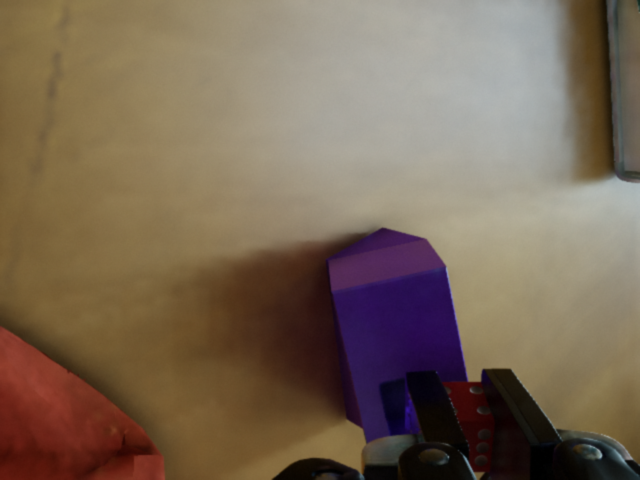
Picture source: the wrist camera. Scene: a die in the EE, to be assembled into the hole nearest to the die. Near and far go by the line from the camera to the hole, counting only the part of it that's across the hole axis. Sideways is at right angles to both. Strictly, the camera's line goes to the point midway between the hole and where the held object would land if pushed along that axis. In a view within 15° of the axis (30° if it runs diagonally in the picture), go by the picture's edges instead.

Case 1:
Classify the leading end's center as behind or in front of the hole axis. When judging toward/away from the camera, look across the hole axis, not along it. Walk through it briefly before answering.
Leading end at (453, 406), hole at (413, 404)
Gap along the axis ≈ 13.5 mm
Pushed straight in, it lands at (442, 382)
Its miss has a component of 10.9 px toward the viewer
Scale that way ≈ 3.6 px/mm
Offset = 10.9 / 3.6 = 3.0 mm
So: in front
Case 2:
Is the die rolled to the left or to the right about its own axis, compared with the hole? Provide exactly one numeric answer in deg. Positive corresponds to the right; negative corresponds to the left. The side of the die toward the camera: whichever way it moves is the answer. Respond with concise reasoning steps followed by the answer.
Across its leading end, its midline runs from (422, 406) to (484, 405)
Matched to the hole, that would run from (422, 411) to (484, 400)
So it's rolled about 13° to the right
So: 13
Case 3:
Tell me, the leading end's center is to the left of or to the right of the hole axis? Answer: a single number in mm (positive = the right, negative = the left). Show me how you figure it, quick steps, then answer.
Leading end at (453, 406), hole at (413, 404)
Gap along the axis ≈ 13.5 mm
Pushed straight in, it lands at (442, 382)
Its miss has a component of 35.3 px to the right
Scale that way ≈ 3.9 px/mm
Offset = 35.3 / 3.9 = 9.1 mm
So: 9.1
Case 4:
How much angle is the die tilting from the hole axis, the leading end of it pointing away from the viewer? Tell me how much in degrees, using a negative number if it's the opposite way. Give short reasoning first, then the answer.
Leading end at (453, 406)
10 mm back along its center line: (461, 433)
If it were straight, that would be at (462, 426)
The difference has a component of 7.9 px away from the viewer
At about 4.06 px/mm, that's 7.9 / 4.06 = 1.9 mm
Its tail end leans asin(1.9 / 10) = 11° that way, so its leading end points toward the viewer
So: -11
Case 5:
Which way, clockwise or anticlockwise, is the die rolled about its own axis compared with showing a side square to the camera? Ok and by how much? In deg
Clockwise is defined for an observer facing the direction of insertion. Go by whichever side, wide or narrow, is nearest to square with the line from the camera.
19° clockwise
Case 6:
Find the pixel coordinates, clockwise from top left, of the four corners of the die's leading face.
(424, 380), (487, 380), (480, 430), (420, 431)
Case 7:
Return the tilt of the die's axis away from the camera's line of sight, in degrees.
39
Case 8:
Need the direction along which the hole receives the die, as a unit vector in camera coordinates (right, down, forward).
[-0.01, -0.22, 0.98]
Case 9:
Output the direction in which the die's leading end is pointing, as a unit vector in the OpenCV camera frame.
[-0.02, -0.41, 0.91]
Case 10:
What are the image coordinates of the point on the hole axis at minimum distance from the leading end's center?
(421, 429)
